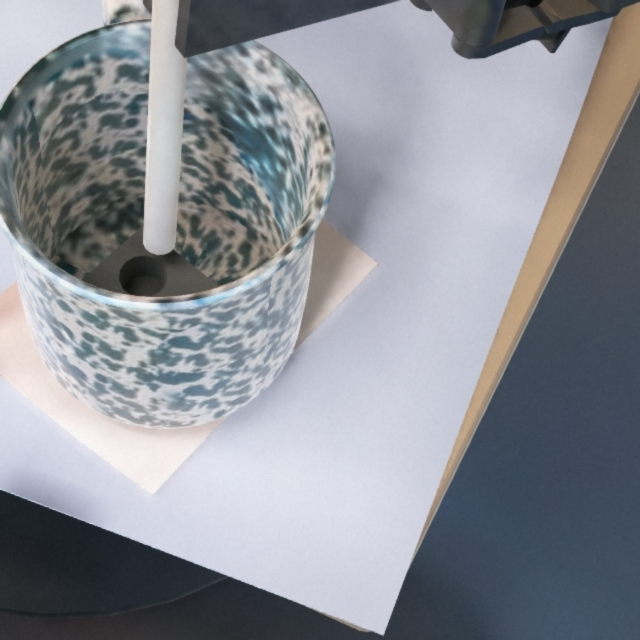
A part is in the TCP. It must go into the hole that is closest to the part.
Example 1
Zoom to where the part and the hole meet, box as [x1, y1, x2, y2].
[60, 170, 250, 360]
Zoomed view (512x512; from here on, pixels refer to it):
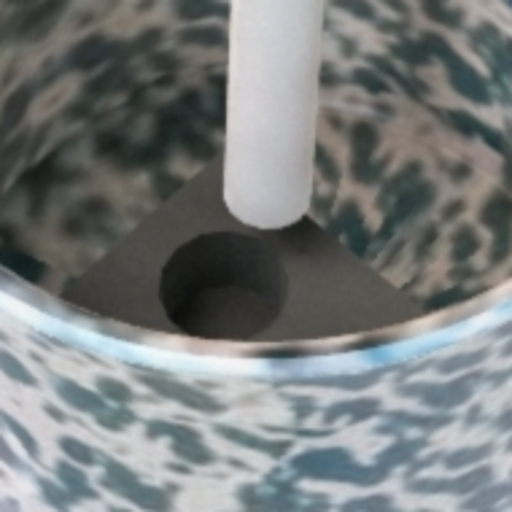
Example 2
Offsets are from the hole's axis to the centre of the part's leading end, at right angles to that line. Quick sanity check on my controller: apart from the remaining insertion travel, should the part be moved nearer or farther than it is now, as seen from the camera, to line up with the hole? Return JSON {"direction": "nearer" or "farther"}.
{"direction": "nearer"}
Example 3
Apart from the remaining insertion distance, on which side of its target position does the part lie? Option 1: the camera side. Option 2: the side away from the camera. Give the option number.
2
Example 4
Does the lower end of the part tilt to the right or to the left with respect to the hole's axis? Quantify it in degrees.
3° left
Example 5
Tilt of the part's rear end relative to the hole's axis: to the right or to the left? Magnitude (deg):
3° right
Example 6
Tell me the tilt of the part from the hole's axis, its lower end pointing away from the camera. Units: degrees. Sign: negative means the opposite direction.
-6
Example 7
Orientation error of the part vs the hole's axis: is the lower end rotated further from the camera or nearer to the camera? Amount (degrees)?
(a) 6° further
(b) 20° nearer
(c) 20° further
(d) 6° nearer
d
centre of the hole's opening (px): (223, 286)
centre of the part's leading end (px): (267, 205)
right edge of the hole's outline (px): (289, 284)
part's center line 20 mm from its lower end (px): (273, 85)
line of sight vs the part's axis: 37°
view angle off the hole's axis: 30°
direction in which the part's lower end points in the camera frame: [-0.10, 0.57, 0.81]
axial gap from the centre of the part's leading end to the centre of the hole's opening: 5.1 mm
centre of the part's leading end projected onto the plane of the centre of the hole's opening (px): (268, 230)
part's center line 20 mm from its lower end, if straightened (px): (263, 102)
